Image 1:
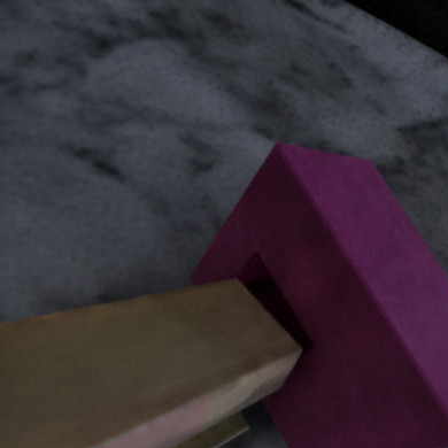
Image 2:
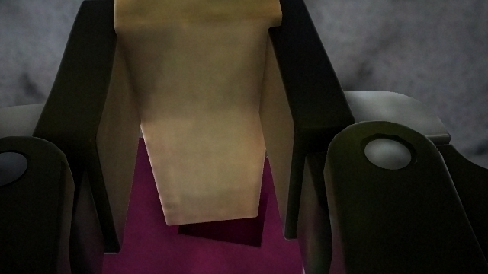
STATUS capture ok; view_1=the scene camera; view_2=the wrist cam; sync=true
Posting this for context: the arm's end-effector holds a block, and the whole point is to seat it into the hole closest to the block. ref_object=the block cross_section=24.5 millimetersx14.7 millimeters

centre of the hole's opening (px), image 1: [267, 315]
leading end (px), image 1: [259, 333]
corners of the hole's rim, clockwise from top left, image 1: [256, 249], [314, 346], [278, 375], [226, 287]
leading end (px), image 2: [210, 197]
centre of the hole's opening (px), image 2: [219, 211]
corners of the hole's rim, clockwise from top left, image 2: [179, 178], [269, 193], [261, 247], [165, 231]
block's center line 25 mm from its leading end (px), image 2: [207, 151]
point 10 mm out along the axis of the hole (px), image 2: [219, 196]
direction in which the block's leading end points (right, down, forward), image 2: [-0.03, 0.54, 0.84]
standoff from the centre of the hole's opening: 3 mm
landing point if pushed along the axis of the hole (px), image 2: [210, 201]
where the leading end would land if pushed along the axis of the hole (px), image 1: [268, 330]
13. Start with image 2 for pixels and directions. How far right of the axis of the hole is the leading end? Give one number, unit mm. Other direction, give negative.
-2
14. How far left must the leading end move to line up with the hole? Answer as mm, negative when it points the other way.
-2
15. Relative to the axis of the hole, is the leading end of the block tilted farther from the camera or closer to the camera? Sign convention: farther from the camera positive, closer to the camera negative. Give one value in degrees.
0
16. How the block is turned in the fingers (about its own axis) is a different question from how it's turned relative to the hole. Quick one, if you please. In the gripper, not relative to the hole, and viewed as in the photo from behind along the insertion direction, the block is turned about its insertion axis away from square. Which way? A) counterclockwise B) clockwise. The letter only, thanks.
A
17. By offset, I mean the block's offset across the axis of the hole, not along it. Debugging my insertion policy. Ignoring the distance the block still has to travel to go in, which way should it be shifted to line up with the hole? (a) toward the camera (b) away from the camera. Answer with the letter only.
a
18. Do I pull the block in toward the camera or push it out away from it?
Pull it in toward the camera, 3 mm.
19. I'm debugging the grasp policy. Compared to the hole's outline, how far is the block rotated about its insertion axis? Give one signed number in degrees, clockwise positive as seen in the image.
-16°
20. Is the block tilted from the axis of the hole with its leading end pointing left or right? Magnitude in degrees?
1° right
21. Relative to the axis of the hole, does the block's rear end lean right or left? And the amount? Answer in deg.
1° left
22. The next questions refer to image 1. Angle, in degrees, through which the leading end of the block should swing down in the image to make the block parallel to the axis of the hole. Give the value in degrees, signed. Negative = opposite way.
+1
